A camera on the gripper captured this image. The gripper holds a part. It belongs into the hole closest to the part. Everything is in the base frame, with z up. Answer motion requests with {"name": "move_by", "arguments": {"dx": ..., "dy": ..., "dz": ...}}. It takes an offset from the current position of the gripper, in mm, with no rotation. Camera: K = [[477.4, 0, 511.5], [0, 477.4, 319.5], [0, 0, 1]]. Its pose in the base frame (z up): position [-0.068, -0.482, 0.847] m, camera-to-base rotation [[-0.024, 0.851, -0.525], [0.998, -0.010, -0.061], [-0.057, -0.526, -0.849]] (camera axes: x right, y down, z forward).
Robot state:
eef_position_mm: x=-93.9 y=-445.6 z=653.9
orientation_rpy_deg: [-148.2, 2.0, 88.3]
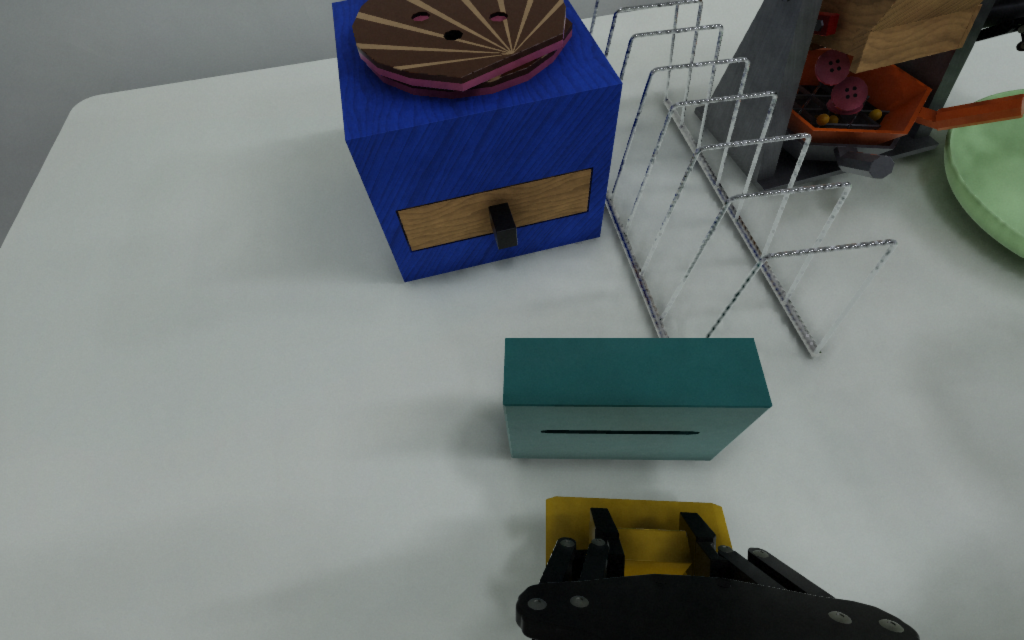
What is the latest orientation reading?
[-148.2, 2.0, 88.3]

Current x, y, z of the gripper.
x=-93.9 y=-445.6 z=653.9

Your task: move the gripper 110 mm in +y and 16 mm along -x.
{"name": "move_by", "arguments": {"dx": -16.0, "dy": 110.0, "dz": 0.0}}
